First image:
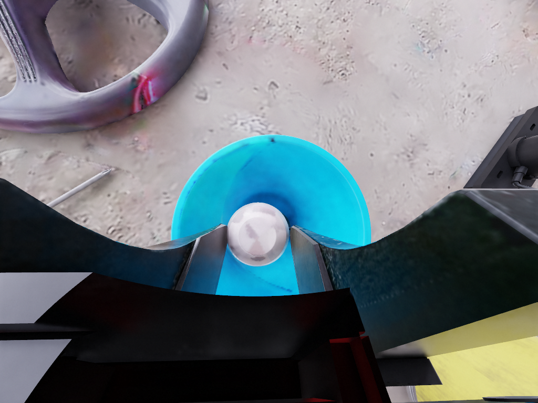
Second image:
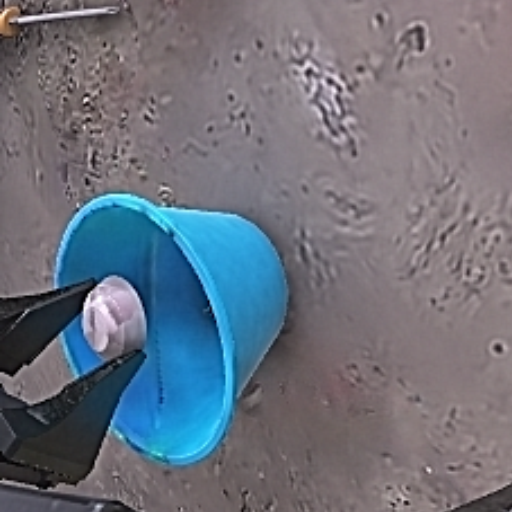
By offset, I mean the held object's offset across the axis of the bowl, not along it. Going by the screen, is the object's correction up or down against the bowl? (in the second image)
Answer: The correction is down on the screen.
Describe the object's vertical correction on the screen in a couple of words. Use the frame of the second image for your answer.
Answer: Move it down
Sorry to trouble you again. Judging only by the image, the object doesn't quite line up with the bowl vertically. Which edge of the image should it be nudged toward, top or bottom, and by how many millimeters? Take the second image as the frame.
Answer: Bottom, 13.4 mm
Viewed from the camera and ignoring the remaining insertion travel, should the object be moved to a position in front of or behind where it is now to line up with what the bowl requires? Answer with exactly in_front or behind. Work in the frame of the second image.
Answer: in_front
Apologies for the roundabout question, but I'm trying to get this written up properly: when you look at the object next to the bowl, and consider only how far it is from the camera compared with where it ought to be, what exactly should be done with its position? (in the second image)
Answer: Move it closer to the camera
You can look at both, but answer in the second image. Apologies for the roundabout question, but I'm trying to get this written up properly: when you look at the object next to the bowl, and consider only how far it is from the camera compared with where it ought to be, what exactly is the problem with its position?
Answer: It's too far from the camera
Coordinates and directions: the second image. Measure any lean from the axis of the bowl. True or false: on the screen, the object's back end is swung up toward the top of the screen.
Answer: True
